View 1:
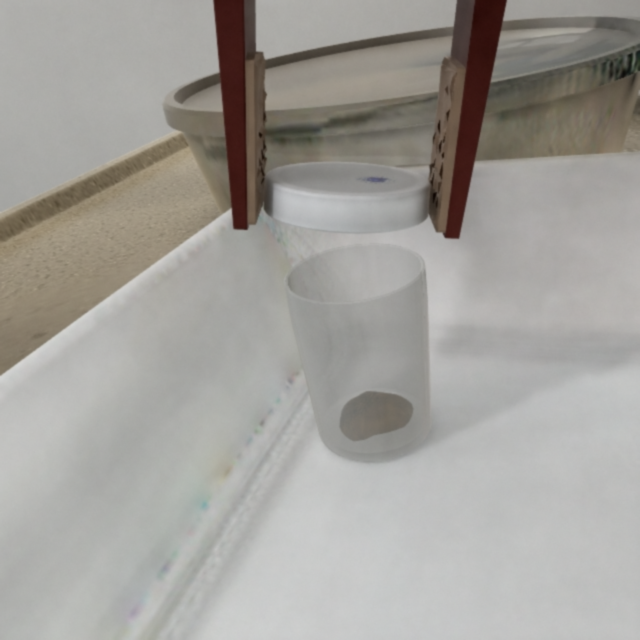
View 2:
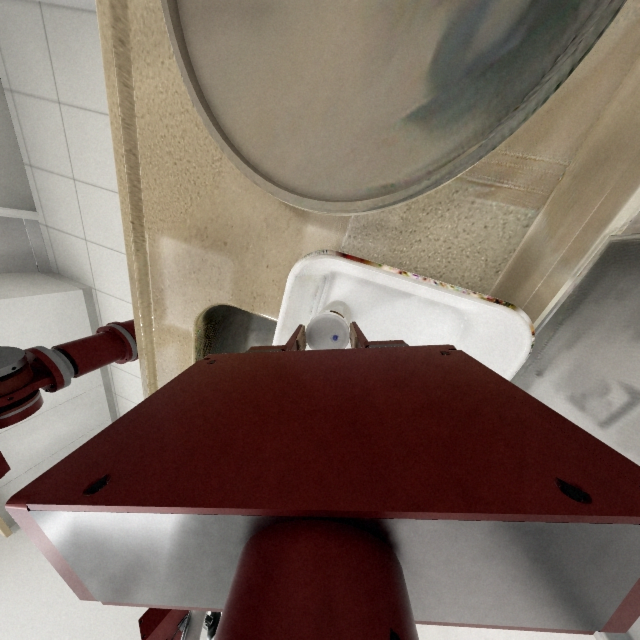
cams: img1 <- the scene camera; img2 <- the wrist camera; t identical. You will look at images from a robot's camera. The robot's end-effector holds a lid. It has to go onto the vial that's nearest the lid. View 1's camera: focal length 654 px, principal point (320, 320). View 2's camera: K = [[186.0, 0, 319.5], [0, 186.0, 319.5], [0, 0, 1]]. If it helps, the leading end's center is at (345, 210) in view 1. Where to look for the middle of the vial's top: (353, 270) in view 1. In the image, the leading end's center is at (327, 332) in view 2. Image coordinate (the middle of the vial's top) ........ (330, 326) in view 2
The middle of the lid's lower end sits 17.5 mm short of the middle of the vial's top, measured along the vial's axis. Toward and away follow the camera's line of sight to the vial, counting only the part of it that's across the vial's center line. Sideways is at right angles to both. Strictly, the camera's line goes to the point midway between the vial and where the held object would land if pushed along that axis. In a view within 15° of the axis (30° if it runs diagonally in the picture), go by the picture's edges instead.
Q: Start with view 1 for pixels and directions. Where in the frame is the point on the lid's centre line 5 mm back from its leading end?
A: (346, 191)
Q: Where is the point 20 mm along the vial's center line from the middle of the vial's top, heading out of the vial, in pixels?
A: (344, 201)
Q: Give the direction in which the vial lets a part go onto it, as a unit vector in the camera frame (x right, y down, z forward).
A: [0.15, 0.88, 0.46]
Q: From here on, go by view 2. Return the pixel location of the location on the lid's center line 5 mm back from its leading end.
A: (327, 334)
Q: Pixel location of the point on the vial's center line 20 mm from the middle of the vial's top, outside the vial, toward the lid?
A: (327, 333)
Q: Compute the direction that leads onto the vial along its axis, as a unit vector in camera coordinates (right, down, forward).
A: [0.23, -0.31, 0.92]
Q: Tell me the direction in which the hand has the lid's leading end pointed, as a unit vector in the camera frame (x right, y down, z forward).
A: [0.06, -0.25, 0.97]
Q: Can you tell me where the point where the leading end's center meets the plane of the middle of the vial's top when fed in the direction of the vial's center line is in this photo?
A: (330, 326)
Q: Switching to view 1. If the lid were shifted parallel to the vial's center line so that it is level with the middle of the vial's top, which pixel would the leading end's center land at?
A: (353, 270)
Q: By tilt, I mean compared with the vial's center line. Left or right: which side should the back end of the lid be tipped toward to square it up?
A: Left
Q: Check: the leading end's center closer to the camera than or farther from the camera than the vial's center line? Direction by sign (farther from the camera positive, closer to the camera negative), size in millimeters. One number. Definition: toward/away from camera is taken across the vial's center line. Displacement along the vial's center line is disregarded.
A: 0.1
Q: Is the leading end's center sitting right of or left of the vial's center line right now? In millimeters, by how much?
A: right, 0.1 mm
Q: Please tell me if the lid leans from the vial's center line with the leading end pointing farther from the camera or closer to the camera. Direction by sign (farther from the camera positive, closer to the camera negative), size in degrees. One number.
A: -4
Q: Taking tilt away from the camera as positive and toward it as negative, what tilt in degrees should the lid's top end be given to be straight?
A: -4°
